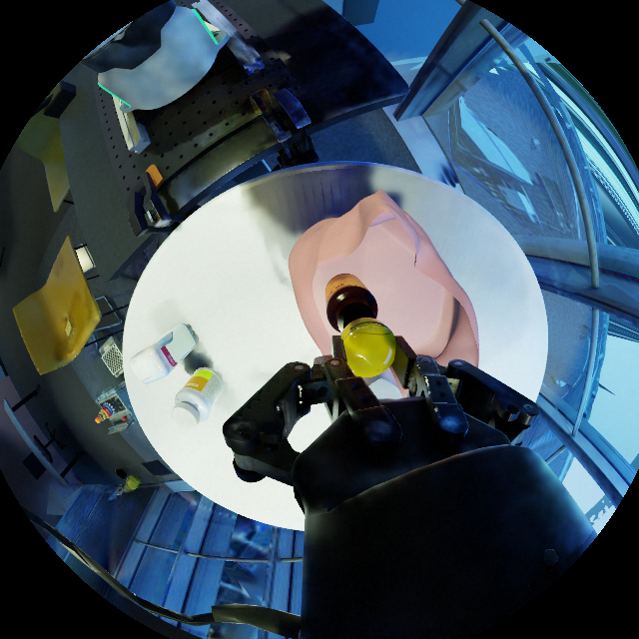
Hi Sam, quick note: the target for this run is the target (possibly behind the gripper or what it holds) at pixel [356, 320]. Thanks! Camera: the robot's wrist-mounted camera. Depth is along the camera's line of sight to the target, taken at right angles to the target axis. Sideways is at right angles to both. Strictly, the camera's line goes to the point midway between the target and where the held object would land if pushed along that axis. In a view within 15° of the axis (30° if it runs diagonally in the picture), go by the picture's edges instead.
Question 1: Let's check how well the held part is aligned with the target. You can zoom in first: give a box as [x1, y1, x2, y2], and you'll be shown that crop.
[330, 290, 440, 400]
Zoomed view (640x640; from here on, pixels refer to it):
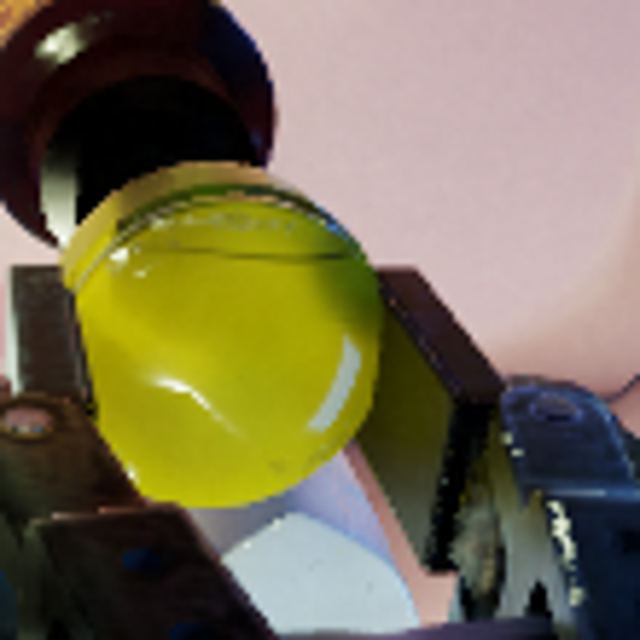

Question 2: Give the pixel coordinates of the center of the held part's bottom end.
[203, 317]

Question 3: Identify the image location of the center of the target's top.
[150, 181]

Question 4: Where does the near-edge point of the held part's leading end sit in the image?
[147, 175]

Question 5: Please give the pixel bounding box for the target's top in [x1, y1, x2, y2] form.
[40, 74, 258, 281]

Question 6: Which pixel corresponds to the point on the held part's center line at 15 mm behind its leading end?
[228, 365]

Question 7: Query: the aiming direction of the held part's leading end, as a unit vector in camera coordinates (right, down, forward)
[-0.01, -0.27, 0.96]

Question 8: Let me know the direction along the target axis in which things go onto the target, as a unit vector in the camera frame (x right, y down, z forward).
[0.01, -0.34, 0.94]

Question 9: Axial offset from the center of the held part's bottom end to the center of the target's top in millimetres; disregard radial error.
32.5 mm

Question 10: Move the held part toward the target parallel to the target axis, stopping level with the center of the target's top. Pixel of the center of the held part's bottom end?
[166, 221]

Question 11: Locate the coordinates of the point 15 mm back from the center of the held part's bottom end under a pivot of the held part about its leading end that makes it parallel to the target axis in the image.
[224, 373]

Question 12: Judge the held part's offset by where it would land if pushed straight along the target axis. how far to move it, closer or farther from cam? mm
closer, 6.8 mm

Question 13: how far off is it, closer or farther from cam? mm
farther, 6.8 mm

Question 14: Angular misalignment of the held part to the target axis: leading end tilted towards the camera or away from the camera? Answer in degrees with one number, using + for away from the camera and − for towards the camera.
3

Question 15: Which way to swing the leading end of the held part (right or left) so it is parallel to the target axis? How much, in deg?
Right, 3°

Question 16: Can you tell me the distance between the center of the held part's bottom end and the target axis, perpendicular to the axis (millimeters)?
6.8 mm
